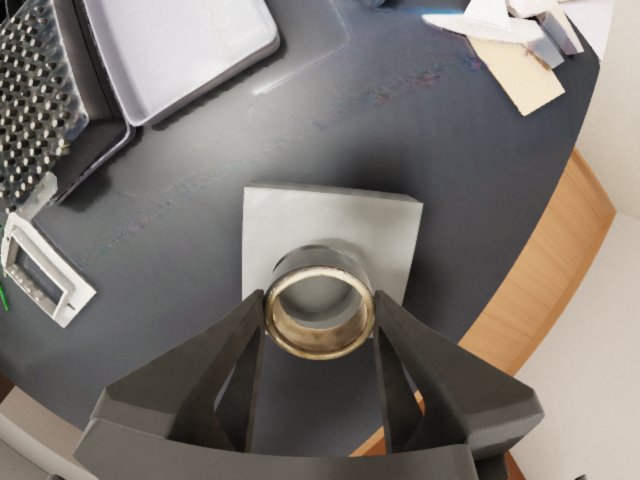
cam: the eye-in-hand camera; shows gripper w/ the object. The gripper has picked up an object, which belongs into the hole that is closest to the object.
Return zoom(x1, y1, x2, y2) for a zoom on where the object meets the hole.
zoom(180, 150, 430, 400)
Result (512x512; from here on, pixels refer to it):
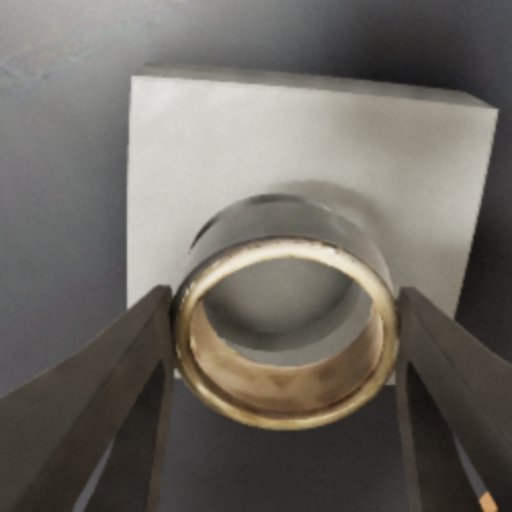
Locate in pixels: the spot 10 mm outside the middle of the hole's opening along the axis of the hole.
(279, 296)
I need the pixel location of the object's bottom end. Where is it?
(286, 299)
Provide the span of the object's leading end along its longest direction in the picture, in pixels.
210 px
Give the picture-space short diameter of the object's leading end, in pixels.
180 px
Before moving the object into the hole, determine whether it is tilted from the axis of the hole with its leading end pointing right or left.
Right
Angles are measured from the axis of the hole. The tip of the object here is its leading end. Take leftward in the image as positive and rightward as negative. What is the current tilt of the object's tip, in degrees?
-4.7°
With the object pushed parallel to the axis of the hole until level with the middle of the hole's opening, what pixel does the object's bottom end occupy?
(277, 244)
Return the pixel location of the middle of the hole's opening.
(276, 277)
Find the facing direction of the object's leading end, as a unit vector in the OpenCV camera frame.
[0.00, -0.33, 0.94]
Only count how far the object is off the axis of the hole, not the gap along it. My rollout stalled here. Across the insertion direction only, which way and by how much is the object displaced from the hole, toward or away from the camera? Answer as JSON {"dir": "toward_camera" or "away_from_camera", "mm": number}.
{"dir": "toward_camera", "mm": 9.5}
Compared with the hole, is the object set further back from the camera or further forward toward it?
Further forward
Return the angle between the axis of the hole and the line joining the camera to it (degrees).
27.7 degrees
